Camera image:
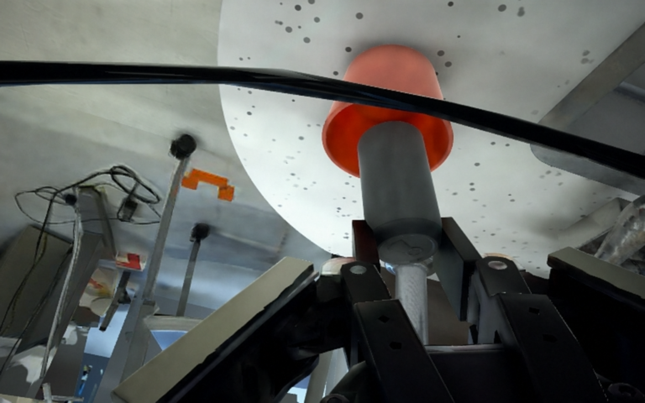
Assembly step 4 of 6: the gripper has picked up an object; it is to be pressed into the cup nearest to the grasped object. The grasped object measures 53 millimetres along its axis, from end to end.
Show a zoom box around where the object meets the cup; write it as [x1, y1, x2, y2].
[260, 0, 570, 310]
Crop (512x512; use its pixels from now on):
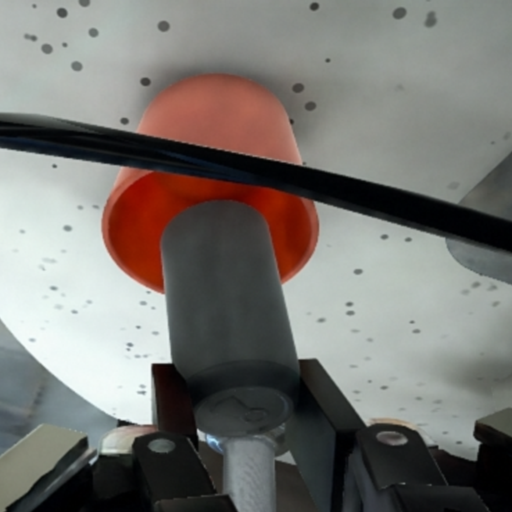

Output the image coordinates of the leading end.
[213, 234]

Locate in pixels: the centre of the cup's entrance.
[207, 237]

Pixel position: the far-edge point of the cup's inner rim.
[204, 299]

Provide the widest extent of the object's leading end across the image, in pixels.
107 px

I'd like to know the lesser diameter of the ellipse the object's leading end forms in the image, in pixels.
72 px

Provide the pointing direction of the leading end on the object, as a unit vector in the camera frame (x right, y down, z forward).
[-0.02, -0.80, 0.59]

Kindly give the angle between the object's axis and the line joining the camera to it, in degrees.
46.8 deg

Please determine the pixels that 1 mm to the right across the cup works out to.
3.8

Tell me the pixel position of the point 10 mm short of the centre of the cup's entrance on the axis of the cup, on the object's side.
[205, 266]

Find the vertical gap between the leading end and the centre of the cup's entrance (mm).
3.3 mm

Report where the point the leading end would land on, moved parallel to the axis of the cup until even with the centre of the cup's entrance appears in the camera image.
[214, 225]

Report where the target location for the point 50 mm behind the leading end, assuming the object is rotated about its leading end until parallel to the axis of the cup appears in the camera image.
[204, 403]

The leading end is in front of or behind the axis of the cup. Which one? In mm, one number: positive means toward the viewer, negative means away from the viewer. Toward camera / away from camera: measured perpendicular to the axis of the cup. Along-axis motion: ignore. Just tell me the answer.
4.9

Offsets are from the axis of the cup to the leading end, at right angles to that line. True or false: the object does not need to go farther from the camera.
False

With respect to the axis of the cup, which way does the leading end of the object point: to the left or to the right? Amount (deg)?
left, 8.8 deg

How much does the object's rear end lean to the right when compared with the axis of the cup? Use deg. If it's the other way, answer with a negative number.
8.8

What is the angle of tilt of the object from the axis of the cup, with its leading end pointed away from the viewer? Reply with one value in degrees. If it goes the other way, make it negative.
1.3

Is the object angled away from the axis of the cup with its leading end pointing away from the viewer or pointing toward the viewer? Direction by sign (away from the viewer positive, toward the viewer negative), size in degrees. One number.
1.3
